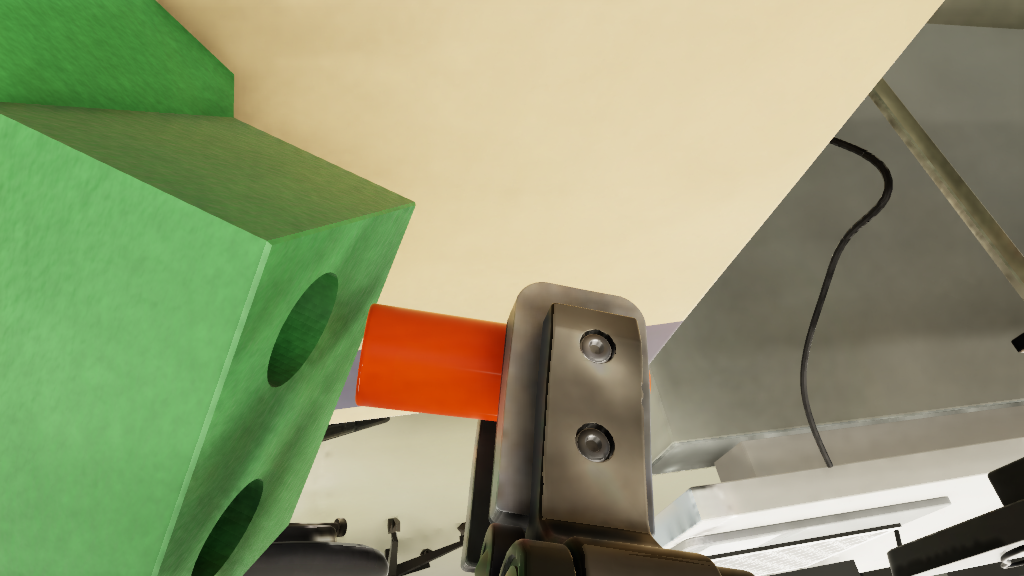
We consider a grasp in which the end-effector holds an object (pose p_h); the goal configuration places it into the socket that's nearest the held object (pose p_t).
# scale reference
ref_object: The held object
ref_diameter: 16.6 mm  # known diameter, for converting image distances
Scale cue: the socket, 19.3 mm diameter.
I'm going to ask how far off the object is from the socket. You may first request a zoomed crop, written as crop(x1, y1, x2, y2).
crop(250, 180, 580, 510)
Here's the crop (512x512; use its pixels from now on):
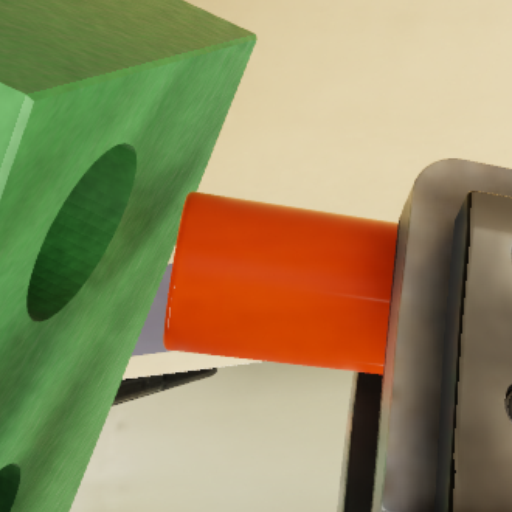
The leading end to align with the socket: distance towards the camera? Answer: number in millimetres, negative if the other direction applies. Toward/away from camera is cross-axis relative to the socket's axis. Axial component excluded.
+8
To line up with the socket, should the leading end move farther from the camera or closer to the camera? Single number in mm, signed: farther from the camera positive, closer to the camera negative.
-8
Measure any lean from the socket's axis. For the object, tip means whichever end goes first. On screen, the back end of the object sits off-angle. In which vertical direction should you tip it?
Down
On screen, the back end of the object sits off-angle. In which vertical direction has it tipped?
Up
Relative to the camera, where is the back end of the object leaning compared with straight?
Away from the camera
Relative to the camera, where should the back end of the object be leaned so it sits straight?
Toward the camera
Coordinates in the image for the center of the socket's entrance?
(84, 231)
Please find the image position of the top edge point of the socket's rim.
(131, 144)
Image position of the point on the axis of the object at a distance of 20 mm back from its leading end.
(363, 294)
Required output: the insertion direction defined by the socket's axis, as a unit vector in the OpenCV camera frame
[-0.90, -0.42, 0.07]
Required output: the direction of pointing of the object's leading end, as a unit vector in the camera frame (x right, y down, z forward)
[-0.98, -0.15, -0.14]
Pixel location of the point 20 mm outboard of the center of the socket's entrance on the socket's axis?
(267, 320)
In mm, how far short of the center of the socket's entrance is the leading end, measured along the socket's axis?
8 mm
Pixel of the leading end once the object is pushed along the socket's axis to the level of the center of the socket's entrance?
(107, 236)
